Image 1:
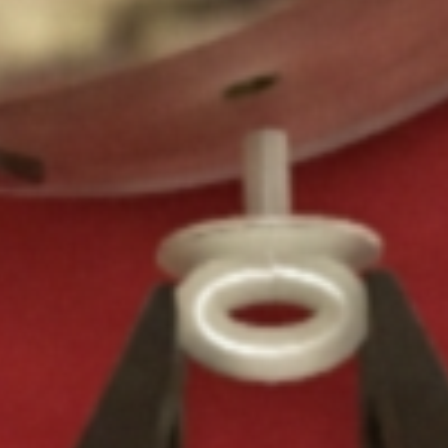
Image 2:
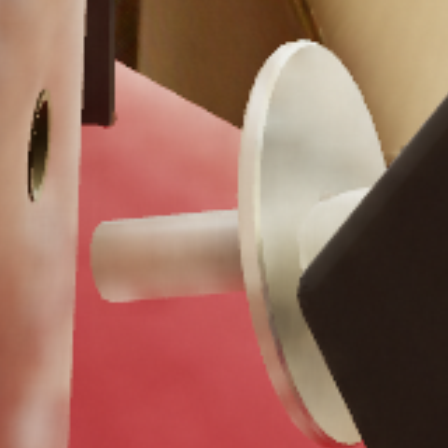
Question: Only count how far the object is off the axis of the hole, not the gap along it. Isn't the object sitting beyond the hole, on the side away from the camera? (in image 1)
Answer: Yes
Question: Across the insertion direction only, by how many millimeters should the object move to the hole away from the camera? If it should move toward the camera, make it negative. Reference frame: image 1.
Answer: -8 mm
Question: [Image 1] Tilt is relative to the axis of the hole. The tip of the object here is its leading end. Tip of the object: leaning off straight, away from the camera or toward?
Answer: Away
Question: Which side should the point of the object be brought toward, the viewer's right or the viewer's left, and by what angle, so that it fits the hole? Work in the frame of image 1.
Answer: The viewer's left, 14°
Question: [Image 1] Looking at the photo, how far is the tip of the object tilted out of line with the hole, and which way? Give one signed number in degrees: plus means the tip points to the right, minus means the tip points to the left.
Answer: 14°
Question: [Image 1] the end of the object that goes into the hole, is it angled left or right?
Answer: right
